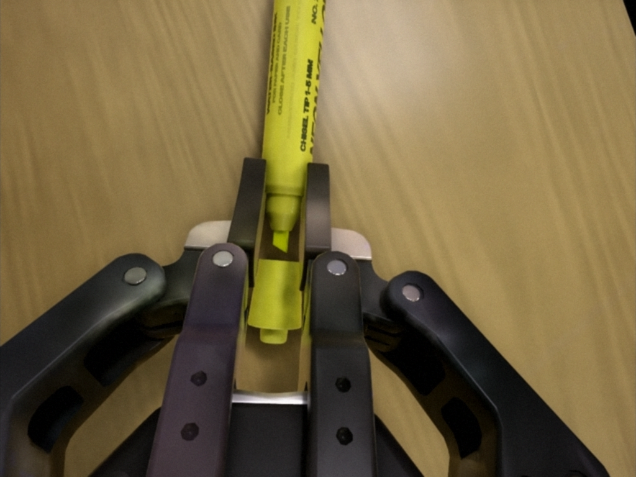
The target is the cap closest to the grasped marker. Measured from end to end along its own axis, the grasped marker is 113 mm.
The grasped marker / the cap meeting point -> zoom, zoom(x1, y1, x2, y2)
zoom(190, 130, 330, 270)
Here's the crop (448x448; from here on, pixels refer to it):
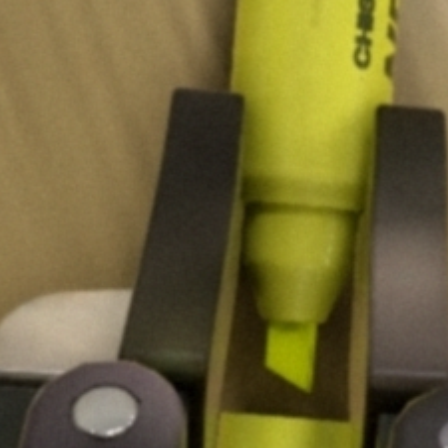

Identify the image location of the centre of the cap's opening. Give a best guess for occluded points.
(288, 418)

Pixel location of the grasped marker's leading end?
(295, 390)

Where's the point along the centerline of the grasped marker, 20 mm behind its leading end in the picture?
(311, 204)

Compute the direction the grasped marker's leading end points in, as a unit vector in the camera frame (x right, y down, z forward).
[-0.09, 0.99, 0.06]

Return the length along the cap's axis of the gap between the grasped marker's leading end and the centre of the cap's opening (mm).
3.0

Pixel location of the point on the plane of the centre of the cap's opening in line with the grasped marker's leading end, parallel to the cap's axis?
(293, 418)

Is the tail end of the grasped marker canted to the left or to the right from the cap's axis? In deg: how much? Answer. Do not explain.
0°

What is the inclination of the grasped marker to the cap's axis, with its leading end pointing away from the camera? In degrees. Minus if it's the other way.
8

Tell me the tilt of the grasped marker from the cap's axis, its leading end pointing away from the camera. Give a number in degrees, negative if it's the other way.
8
